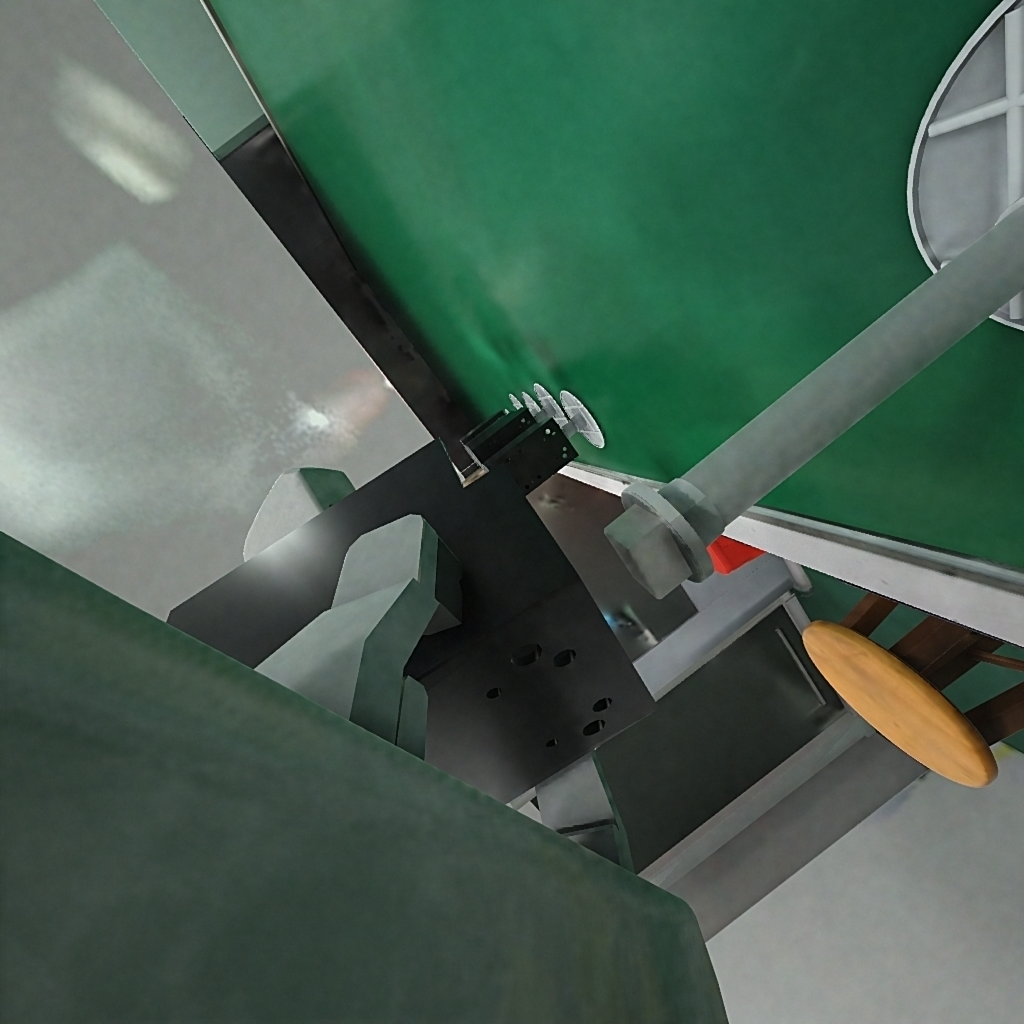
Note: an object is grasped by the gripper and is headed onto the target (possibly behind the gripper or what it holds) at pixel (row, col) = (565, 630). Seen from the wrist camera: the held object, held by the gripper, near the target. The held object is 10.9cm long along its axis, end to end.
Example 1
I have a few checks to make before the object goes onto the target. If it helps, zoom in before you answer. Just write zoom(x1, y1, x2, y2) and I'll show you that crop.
zoom(370, 400, 810, 840)
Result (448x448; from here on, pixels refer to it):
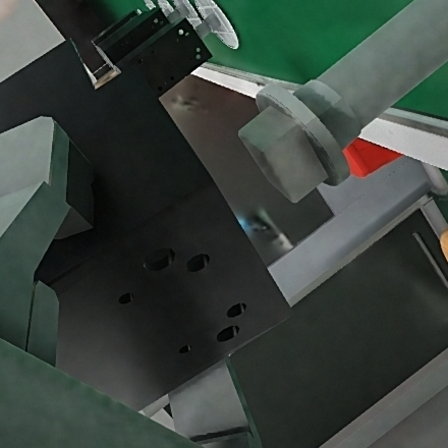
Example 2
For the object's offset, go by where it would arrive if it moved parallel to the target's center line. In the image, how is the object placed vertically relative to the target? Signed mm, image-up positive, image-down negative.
+2.0 mm
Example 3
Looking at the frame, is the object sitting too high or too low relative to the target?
Too high
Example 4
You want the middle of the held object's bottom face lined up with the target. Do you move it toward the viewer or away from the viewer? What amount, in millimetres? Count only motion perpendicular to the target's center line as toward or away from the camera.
toward, 4.5 mm
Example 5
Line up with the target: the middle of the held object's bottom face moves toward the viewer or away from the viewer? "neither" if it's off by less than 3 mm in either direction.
toward
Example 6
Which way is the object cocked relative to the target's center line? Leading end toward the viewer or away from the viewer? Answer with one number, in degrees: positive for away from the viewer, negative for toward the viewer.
-0.5
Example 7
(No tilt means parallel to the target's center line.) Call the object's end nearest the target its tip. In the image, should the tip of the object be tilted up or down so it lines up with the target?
up
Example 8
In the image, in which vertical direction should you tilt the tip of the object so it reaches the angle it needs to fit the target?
Up
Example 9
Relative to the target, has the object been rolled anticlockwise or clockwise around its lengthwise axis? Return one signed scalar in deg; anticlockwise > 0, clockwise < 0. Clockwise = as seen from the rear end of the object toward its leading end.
-11.9
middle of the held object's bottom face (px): (217, 193)
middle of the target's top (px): (264, 168)
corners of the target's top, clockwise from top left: (234, 130), (261, 153), (295, 207), (267, 180)
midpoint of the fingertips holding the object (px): (125, 235)
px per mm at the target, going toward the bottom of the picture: 4.4
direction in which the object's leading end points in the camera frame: [0.84, -0.54, -0.02]
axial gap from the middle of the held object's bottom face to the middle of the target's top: 12.2 mm
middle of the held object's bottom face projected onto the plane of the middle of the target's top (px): (257, 163)
